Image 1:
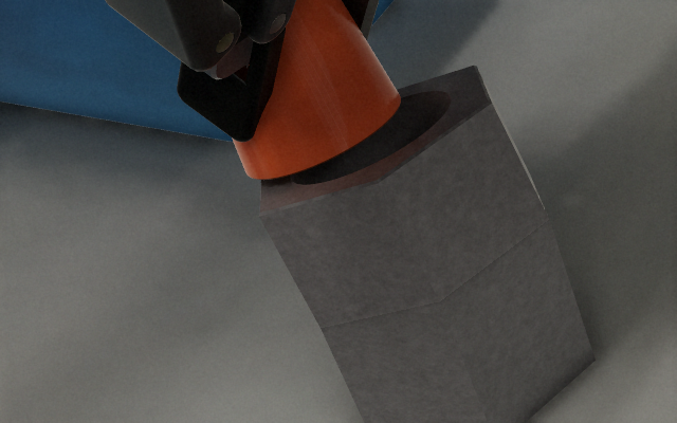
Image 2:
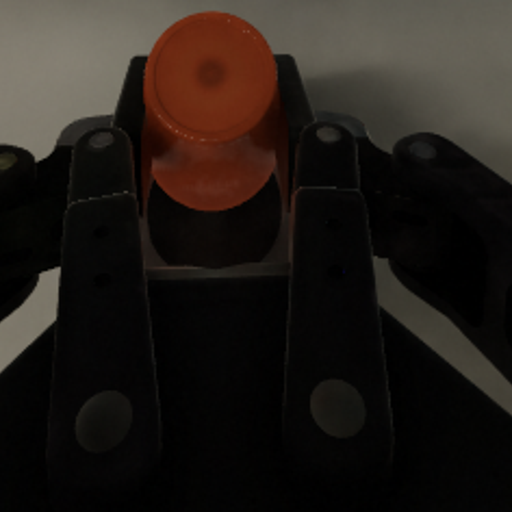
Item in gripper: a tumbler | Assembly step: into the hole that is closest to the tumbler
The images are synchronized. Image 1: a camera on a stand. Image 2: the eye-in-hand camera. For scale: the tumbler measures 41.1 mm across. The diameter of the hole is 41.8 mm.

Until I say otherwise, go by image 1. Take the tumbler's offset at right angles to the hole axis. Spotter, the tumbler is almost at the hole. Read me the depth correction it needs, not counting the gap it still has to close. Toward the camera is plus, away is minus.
+12.1 mm
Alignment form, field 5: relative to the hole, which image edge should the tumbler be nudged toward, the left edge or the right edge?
Right edge
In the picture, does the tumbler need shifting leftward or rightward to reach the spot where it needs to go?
It needs shifting rightward.
